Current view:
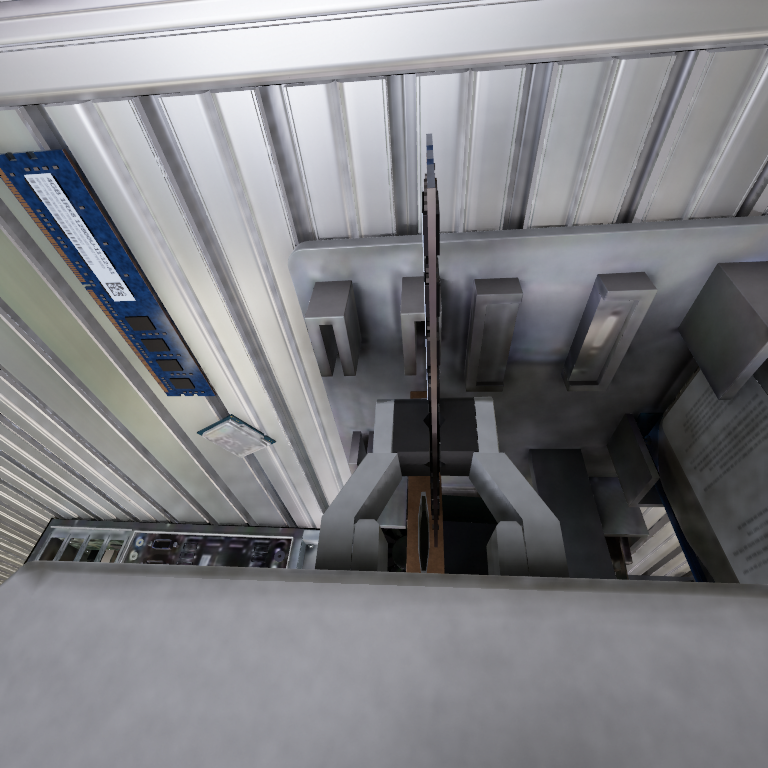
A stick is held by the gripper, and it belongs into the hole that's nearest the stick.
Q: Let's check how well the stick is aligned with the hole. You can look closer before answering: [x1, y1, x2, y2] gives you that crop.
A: [240, 270, 630, 660]
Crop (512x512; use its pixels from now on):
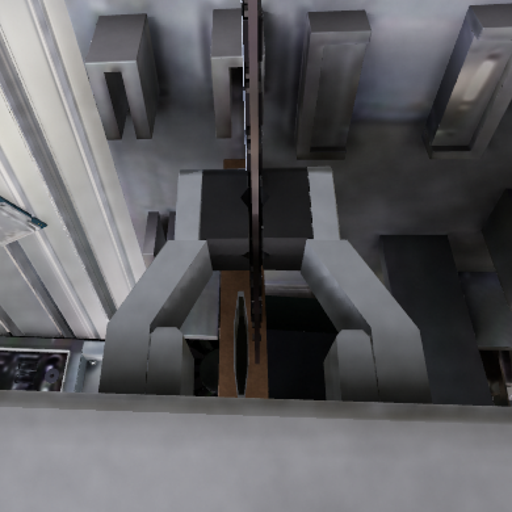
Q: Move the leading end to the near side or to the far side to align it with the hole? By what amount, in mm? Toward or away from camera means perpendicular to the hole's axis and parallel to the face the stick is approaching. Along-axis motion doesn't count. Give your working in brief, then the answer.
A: Leading end at (256, 316), hole at (241, 342)
Gap along the axis ≈ 4.7 mm
Pushed straight in, it lands at (256, 322)
Its miss has a component of 20.2 px to the far side
Scale that way ≈ 3.09 px/mm
Offset = 20.2 / 3.09 = 6.5 mm
Answer: 6.5 mm to the near side
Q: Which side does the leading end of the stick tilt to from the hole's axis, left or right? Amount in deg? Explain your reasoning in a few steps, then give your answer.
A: Leading end at (256, 316)
50 mm back along its center line: (254, 219)
If it were straight, that would be at (257, 230)
The difference has a component of 2.0 px left
At about 4.1 px/mm, that's 2.0 / 4.1 = 0.5 mm
Its back end leans asin(0.5 / 50) = 1° that way, so its leading end points right
Answer: 1° right
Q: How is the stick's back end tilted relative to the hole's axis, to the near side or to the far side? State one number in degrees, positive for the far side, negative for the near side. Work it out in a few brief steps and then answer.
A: If it were straight, the stick would be seen about 24° from end-on
It's seen about 28° from end-on
Its back end leans 28 - 24 = 4° to the far side, so its leading end points to the near side
Answer: 4
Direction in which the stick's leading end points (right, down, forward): [0.09, 0.70, 0.71]
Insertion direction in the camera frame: [0.09, 0.65, 0.75]
